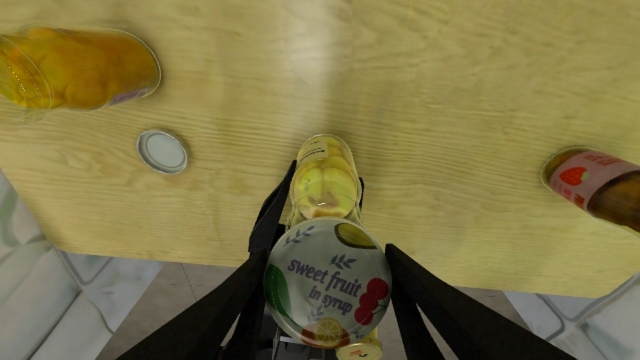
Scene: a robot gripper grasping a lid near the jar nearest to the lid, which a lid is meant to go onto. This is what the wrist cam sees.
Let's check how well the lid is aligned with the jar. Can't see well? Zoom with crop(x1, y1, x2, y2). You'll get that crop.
crop(210, 100, 470, 360)
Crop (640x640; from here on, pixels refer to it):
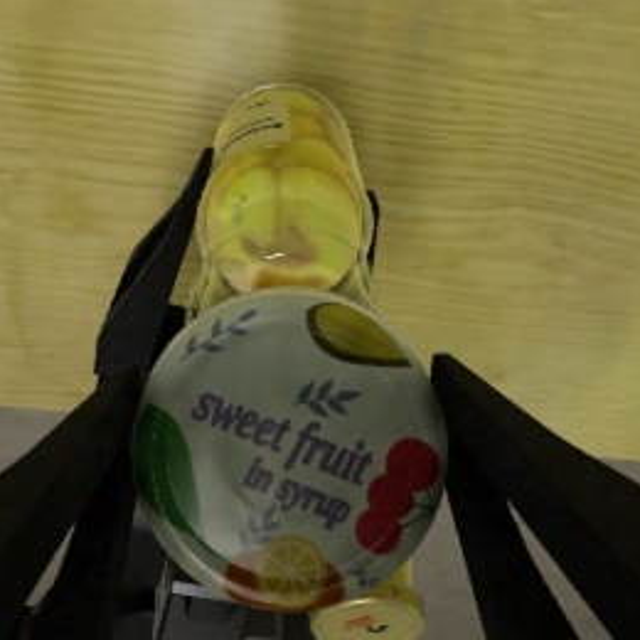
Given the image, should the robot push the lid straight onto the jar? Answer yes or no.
No. Tilt the lid's back end 31° away from the camera, pivoting on its leading end. Shift the lid 11.6 mm away from the camera. Then guide it straight on.
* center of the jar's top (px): [285, 333]
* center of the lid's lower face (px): [288, 436]
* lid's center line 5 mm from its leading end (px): [288, 447]
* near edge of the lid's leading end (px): [285, 285]
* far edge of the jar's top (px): [287, 400]
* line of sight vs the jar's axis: 45°
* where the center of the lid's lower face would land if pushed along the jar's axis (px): [285, 301]
